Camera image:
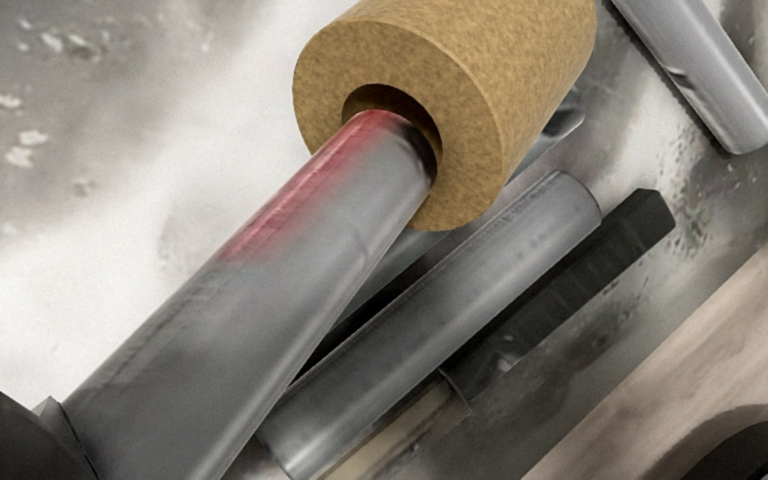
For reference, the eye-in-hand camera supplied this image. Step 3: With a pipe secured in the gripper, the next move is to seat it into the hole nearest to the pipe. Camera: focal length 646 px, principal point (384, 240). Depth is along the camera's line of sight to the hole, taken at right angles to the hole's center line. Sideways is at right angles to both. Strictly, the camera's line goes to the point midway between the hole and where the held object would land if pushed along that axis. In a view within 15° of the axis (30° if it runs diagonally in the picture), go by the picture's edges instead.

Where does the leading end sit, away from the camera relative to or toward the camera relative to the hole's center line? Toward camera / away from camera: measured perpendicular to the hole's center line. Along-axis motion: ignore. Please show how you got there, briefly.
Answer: Leading end at (387, 158), hole at (390, 136)
Gap along the axis ≈ 1.9 mm
Pushed straight in, it lands at (392, 153)
Its miss has a component of 10.7 px away from the camera
Scale that way ≈ 3.51 px/mm
Offset = 10.7 / 3.51 = 3.0 mm
Answer: Away
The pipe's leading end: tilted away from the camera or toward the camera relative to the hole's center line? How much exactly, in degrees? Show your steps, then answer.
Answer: If it were straight, the pipe would be seen about 46° from end-on
It's seen about 43° from end-on
Its back end leans 46 - 43 = 3° toward the camera, so its leading end points away from the camera
Answer: 3 degrees away
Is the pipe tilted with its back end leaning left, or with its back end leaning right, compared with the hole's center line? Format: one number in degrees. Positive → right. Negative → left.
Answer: +1
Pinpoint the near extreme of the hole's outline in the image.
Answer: (420, 103)
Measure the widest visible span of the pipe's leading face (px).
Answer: 108
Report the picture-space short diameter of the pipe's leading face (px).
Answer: 79
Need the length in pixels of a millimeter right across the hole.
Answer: 5.0
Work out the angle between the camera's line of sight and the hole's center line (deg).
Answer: 45
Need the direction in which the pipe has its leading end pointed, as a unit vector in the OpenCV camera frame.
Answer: [0.45, -0.60, 0.66]
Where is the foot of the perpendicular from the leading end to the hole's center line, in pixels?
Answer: (385, 141)
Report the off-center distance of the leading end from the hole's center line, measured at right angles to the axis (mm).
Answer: 4.0
